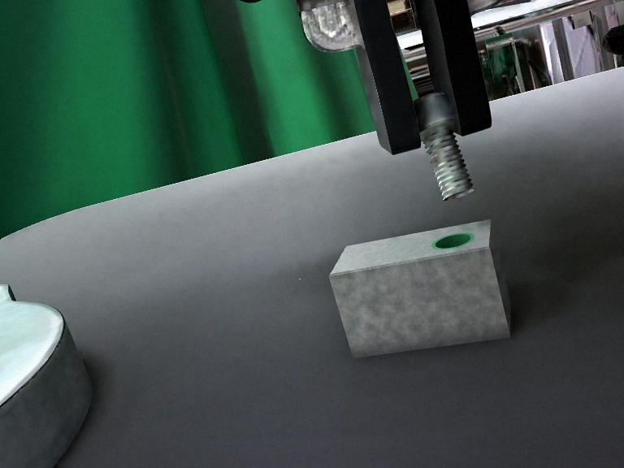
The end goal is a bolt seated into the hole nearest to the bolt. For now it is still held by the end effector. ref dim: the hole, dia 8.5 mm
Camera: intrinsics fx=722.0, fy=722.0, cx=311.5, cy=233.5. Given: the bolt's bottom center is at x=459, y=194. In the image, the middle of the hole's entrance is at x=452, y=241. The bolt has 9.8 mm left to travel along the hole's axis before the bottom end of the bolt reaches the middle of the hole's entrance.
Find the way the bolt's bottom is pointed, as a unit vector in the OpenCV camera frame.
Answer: [0.30, 0.94, -0.17]

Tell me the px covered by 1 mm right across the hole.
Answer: 4.3

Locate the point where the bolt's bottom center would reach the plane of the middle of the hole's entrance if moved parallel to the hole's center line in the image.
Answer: x=468, y=232

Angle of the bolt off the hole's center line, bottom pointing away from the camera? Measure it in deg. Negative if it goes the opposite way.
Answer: -25

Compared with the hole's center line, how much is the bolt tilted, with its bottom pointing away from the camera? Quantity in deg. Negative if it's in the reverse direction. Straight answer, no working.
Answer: -25

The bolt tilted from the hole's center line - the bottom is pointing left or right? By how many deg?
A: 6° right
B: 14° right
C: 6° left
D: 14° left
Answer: A

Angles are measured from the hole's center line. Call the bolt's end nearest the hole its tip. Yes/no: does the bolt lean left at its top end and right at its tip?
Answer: yes

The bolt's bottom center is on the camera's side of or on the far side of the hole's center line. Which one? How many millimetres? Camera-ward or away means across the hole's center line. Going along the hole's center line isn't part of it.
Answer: 3 mm to the far side
